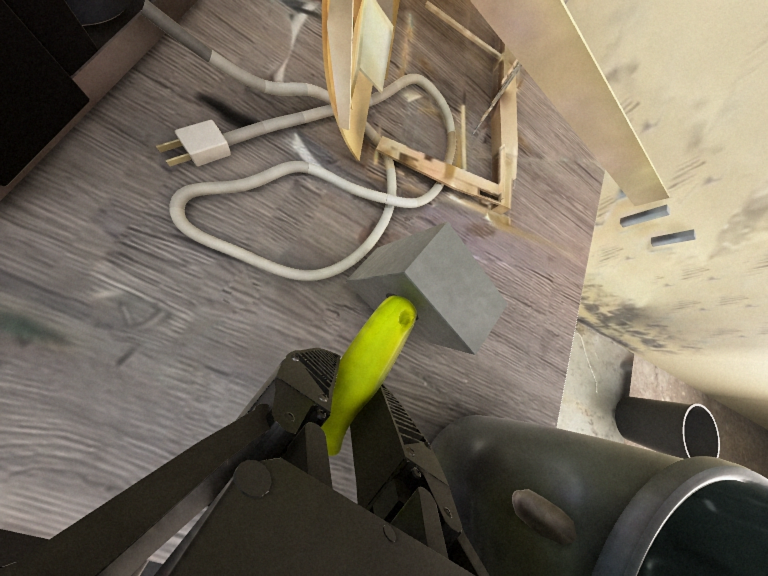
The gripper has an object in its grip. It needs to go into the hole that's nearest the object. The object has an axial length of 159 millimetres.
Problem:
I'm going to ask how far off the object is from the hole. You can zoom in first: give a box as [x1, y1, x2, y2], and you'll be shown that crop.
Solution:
[250, 210, 500, 460]
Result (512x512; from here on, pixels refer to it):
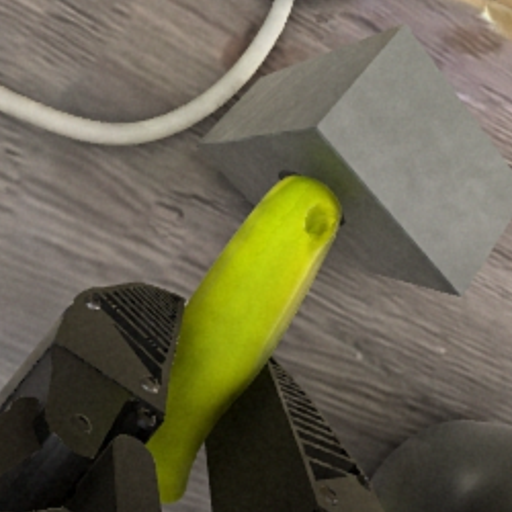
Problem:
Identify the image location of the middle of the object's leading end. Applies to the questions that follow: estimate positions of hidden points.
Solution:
(319, 186)
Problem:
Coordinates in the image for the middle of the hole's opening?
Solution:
(311, 198)
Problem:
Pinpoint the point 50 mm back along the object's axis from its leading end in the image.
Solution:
(224, 335)
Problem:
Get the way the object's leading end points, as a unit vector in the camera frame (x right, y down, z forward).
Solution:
[0.54, -0.79, 0.31]
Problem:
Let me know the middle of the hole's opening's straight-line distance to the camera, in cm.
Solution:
17.4 cm
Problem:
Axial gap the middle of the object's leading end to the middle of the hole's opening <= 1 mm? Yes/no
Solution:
Yes
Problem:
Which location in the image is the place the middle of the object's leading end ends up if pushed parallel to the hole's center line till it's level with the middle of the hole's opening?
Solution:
(320, 184)
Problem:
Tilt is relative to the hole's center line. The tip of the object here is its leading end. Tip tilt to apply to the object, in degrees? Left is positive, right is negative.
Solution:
-6°
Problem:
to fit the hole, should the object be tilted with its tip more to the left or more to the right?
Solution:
right
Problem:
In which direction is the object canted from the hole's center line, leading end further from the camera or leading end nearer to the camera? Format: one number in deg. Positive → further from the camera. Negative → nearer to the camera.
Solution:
-2
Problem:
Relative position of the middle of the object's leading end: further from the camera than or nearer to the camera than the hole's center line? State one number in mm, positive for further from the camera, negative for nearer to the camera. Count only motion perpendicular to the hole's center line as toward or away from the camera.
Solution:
-15.8
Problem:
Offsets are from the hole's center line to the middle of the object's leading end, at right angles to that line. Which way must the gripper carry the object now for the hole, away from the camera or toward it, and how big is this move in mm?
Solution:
Away from the camera, 15.8 mm.
